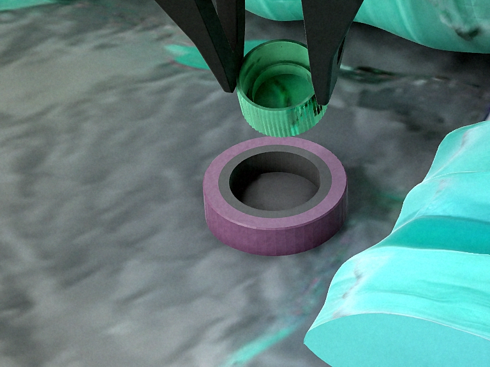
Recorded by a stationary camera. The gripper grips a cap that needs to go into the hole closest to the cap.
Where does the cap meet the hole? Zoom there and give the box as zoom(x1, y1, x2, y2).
zoom(180, 0, 460, 280)
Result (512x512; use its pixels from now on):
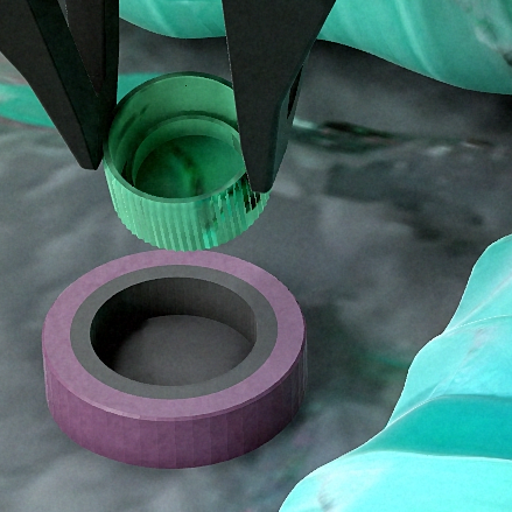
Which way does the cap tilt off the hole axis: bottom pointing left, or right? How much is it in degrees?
Right, 5.7 degrees
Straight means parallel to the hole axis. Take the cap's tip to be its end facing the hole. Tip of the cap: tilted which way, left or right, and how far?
5.7° to the right
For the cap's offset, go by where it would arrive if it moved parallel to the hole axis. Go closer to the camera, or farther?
Farther.
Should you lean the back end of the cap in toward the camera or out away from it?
away
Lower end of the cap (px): [192, 186]
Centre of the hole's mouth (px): [173, 330]
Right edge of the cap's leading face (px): [273, 178]
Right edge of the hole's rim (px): [258, 326]
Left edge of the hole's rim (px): [89, 334]
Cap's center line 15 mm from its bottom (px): [182, 142]
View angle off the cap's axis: 34.6 degrees
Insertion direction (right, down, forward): [0.05, 0.76, 0.65]
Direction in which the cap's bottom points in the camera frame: [0.14, 0.52, 0.84]
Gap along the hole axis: 37.5 mm
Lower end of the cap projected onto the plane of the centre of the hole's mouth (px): [198, 333]
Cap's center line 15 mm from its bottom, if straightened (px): [189, 124]
